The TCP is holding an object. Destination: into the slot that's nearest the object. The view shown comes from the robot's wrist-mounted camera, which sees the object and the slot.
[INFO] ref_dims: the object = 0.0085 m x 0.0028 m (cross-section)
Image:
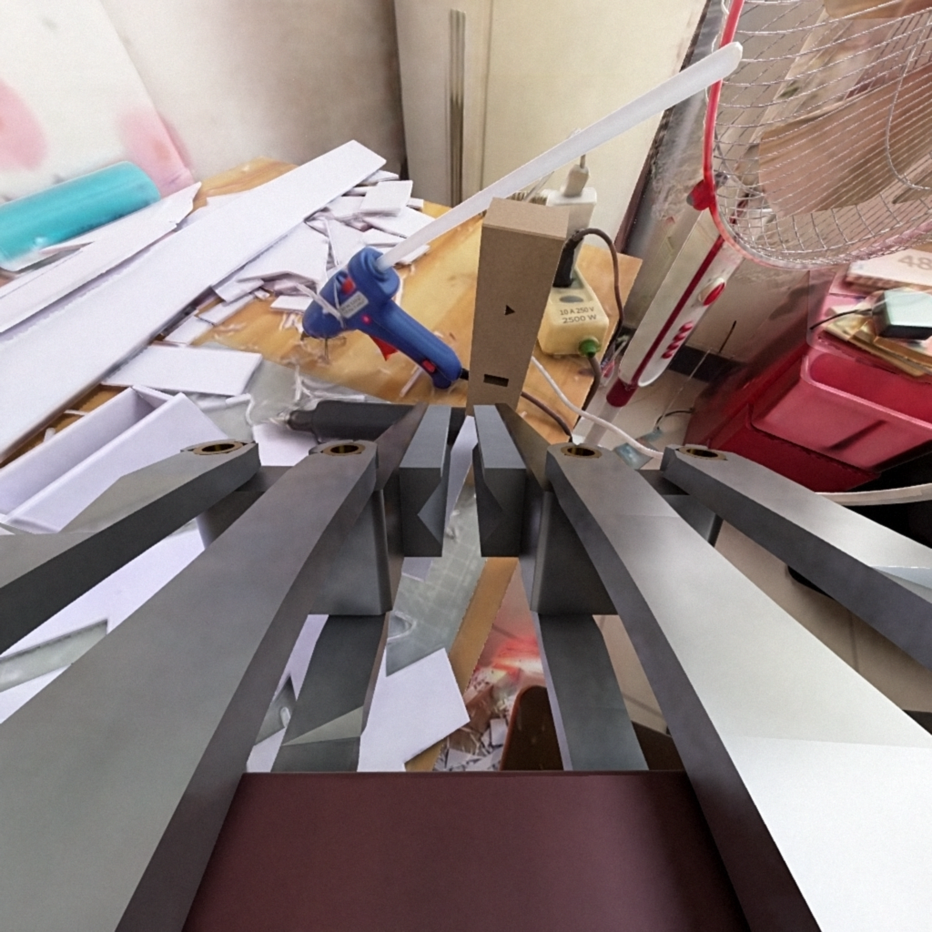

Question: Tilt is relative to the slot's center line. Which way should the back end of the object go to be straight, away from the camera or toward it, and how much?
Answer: Away from the camera, 4 degrees.

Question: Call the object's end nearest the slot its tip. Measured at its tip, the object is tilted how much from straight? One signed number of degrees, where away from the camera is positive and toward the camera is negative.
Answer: +4°
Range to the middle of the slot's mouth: 14.6 cm
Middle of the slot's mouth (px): (495,380)
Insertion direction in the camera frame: [0.22, -0.83, 0.51]

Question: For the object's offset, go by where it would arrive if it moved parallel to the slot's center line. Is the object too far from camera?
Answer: Yes

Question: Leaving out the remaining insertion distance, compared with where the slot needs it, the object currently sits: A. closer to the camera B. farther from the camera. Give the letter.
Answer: B

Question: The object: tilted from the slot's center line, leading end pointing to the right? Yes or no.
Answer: Yes

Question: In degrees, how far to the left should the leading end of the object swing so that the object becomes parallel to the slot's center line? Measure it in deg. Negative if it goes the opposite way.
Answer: 6

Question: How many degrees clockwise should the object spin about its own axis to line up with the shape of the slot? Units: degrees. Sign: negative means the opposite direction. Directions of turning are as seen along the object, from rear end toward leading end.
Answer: 2
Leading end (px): (476,420)
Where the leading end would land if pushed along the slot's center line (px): (486,384)
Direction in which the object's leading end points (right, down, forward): [0.31, -0.77, 0.57]
